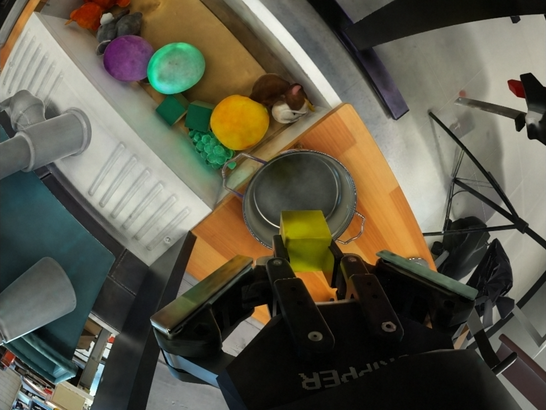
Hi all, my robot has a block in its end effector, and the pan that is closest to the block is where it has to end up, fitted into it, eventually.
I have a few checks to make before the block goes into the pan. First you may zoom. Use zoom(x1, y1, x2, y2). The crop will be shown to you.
zoom(200, 100, 410, 310)
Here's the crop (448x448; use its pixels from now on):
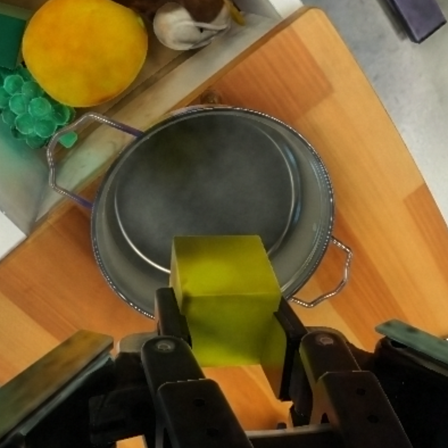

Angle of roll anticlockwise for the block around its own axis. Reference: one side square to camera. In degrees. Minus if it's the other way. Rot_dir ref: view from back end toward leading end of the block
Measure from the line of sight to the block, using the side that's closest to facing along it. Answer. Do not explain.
-17

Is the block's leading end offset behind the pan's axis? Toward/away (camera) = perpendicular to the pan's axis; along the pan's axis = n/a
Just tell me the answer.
No

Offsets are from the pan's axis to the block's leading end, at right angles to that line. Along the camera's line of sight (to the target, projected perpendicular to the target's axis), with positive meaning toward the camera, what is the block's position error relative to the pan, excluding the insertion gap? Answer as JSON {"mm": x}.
{"mm": 5}

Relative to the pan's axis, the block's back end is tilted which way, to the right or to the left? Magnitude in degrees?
2 degrees left

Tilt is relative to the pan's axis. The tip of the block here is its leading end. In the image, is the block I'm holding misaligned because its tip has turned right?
Yes

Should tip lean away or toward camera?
away

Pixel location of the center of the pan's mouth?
[217, 230]

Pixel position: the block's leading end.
[211, 272]

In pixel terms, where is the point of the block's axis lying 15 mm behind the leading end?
[219, 302]

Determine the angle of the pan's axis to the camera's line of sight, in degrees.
29

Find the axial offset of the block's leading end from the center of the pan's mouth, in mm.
34

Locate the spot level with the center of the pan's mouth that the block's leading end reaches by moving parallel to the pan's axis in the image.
[197, 226]
